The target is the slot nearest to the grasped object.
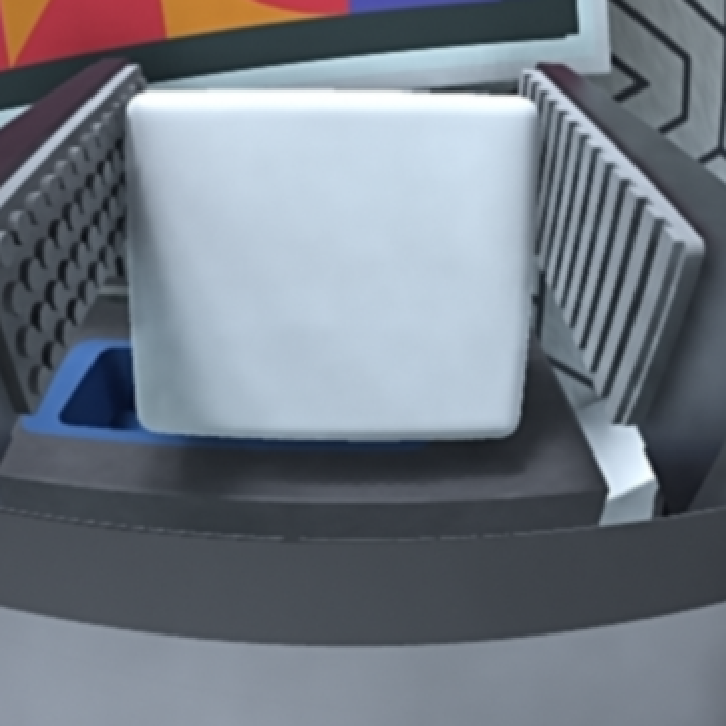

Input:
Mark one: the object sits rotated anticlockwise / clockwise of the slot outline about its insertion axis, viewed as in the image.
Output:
anticlockwise

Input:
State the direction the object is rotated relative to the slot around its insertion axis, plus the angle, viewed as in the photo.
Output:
counterclockwise, 2°

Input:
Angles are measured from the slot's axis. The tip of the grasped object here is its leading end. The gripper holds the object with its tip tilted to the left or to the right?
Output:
The tip is tilted to the left.

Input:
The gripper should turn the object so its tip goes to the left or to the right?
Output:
So the tip goes to the right.

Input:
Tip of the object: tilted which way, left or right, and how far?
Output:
3° to the left

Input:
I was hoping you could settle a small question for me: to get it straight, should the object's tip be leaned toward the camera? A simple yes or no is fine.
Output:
No

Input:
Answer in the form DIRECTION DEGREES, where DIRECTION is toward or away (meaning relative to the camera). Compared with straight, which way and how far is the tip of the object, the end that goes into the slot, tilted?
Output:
toward 11

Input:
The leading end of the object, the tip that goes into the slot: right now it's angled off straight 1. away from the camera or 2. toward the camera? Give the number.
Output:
2

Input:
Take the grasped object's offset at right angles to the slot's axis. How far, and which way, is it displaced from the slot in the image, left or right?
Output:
17 mm right

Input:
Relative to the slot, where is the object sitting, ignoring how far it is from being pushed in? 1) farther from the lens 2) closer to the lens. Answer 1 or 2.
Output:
2

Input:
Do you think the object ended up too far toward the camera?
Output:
Yes

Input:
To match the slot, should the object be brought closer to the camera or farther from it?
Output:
Farther
